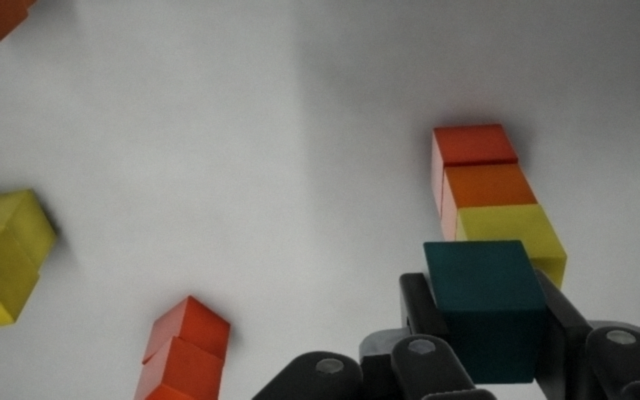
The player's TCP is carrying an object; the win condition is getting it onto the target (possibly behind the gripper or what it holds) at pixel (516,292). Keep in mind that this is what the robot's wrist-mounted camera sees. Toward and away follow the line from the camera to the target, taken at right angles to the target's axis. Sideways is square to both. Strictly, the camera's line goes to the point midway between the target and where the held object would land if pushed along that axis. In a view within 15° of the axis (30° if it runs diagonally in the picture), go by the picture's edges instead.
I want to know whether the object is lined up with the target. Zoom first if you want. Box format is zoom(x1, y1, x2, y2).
zoom(290, 50, 640, 400)
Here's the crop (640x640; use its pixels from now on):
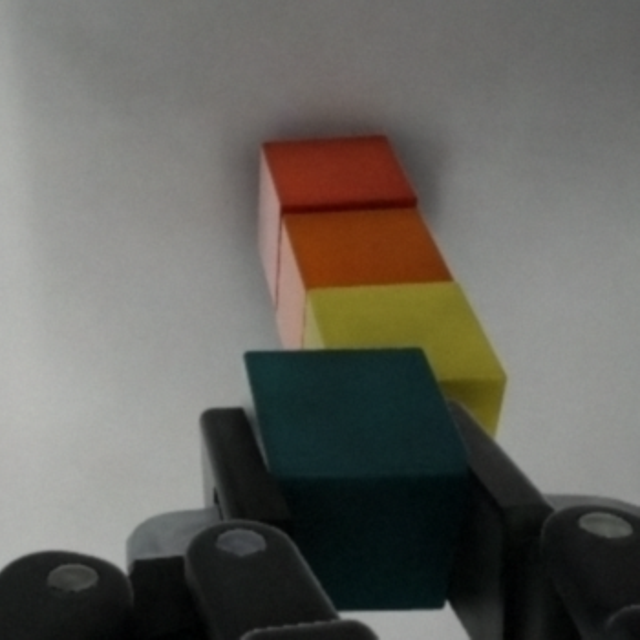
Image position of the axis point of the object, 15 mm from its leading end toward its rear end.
(345, 489)
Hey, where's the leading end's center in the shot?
(323, 416)
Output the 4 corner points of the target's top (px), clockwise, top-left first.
(336, 384), (510, 375), (485, 499), (324, 506)
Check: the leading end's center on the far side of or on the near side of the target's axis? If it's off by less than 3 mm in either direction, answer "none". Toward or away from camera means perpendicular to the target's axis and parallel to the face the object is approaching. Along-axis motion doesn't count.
Near side
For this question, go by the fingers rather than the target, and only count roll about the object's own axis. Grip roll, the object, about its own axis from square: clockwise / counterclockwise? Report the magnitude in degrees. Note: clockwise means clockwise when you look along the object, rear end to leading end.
Clockwise, 1 degree
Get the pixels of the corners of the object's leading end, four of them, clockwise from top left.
(242, 348), (423, 344), (398, 478), (230, 481)
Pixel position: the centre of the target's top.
(413, 444)
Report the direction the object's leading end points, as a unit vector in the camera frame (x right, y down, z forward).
[-0.01, -0.56, 0.83]
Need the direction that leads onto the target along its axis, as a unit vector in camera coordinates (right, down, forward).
[0.00, -0.57, 0.82]
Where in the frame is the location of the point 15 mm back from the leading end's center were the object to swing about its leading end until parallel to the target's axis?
(344, 489)
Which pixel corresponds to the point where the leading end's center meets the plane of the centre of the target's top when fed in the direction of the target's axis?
(315, 388)
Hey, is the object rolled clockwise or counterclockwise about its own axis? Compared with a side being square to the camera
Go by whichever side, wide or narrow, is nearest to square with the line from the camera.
Clockwise
